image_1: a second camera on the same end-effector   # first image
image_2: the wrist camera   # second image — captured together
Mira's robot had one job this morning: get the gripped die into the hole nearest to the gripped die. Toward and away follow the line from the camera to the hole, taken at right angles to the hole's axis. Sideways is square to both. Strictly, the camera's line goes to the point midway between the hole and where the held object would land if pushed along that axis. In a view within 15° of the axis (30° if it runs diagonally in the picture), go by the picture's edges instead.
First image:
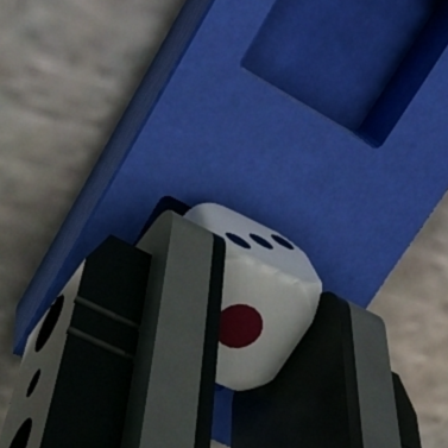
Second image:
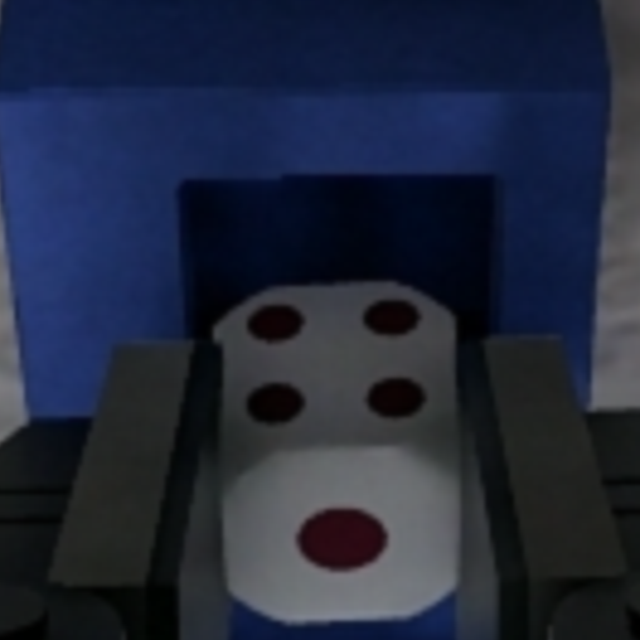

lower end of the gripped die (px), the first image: (218, 268)
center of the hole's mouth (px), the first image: (193, 298)
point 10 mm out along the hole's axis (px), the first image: (205, 331)
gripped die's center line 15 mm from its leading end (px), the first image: (236, 322)
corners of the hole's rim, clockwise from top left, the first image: (163, 192), (304, 265), (220, 394), (82, 331)
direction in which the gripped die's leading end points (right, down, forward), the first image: [-0.10, -0.44, 0.89]
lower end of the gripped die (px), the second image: (338, 367)
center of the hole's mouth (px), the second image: (342, 296)
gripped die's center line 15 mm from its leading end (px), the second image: (341, 527)
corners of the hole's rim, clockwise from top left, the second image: (174, 178), (506, 173), (497, 406), (190, 411)
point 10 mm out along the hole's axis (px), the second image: (344, 404)
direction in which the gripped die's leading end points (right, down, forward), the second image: [-0.03, -0.55, 0.83]
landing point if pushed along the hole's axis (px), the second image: (337, 355)
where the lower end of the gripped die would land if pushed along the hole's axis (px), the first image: (217, 265)
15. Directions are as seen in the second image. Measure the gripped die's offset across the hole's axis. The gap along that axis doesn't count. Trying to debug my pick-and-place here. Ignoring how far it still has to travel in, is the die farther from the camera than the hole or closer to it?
Farther
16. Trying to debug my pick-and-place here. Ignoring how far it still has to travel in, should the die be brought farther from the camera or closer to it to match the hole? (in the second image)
Closer
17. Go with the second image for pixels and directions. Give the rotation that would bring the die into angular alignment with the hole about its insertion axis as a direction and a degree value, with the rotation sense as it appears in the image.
clockwise 2 deg
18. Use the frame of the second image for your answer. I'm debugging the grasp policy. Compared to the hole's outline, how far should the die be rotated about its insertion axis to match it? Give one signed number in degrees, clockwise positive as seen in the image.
2°
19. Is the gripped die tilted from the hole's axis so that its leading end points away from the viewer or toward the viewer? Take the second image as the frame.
away
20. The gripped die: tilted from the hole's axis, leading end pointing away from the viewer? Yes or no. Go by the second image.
yes
